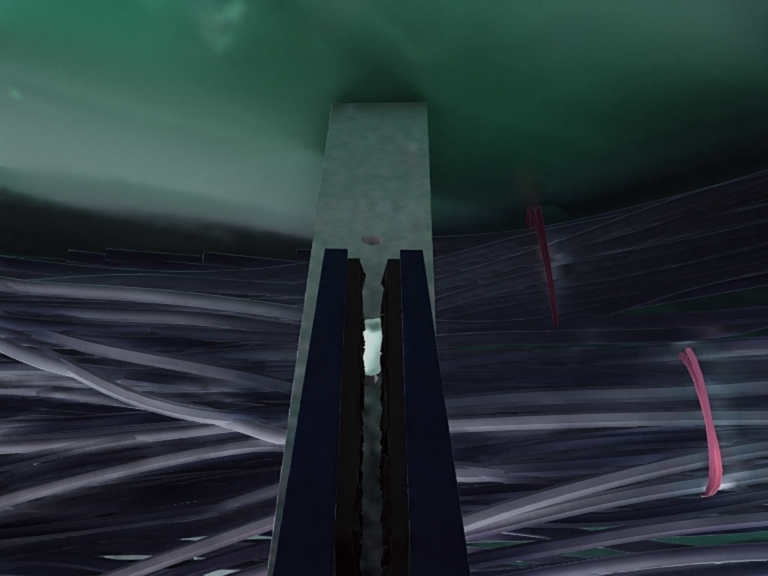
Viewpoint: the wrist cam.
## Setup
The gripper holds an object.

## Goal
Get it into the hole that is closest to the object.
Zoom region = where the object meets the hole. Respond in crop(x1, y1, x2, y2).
crop(340, 290, 460, 410)
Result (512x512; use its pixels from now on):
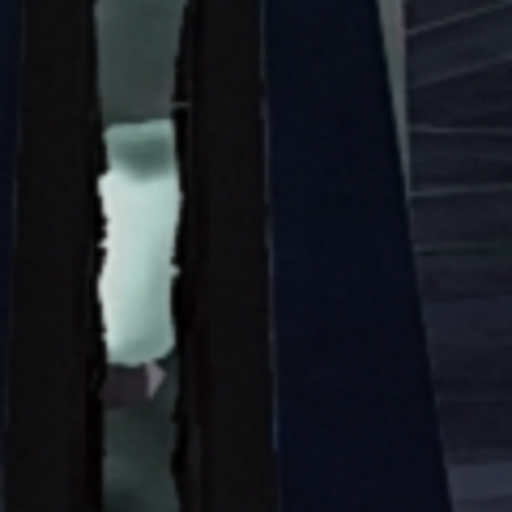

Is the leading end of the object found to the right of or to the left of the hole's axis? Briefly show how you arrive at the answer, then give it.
Leading end at [131, 364], hole at [106, 383]
Gap along the axis ≈ 1.4 mm
Pushed straight in, it lands at [132, 385]
Its miss has a component of 26.1 px to the right
Scale that way ≈ 23.1 px/mm
Offset = 26.1 / 23.1 = 1.1 mm
=> Right

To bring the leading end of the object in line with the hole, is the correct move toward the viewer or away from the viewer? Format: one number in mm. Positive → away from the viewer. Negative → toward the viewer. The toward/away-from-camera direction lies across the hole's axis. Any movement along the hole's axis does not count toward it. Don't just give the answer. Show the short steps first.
Leading end at [131, 364], hole at [106, 383]
Gap along the axis ≈ 1.4 mm
Pushed straight in, it lands at [132, 385]
Its miss has a component of 3.7 px toward the viewer
Scale that way ≈ 17.69 px/mm
Offset = 3.7 / 17.69 = 0.2 mm
=> 0.2

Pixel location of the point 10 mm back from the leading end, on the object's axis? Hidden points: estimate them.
[137, 205]

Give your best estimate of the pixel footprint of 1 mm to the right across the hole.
23.1

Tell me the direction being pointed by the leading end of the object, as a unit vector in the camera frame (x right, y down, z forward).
[-0.04, 0.73, 0.68]

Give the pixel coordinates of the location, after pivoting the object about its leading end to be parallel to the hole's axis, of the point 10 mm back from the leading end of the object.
[122, 204]

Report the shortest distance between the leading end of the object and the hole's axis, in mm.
1.1 mm
